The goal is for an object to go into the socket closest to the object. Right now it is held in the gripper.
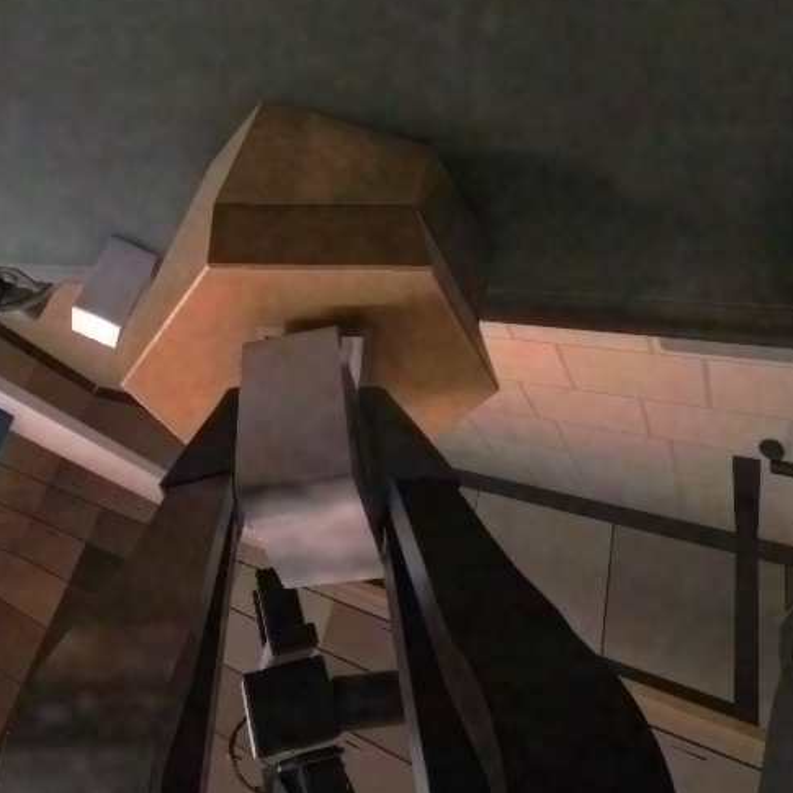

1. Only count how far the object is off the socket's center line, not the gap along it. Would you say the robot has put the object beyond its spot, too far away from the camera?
No
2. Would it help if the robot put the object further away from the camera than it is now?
Yes
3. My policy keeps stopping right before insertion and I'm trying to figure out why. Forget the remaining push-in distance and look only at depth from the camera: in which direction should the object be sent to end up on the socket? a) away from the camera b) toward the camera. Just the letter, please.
a
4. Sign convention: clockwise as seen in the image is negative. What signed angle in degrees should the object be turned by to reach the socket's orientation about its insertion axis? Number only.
-16.2
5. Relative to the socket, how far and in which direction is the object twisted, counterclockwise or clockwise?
It's twisted 16.2° counterclockwise.
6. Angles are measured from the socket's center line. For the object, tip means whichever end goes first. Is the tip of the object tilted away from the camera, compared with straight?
Yes
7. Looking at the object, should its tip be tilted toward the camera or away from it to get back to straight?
toward
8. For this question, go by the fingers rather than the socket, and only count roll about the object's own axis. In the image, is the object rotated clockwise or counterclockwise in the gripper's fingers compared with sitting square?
counterclockwise
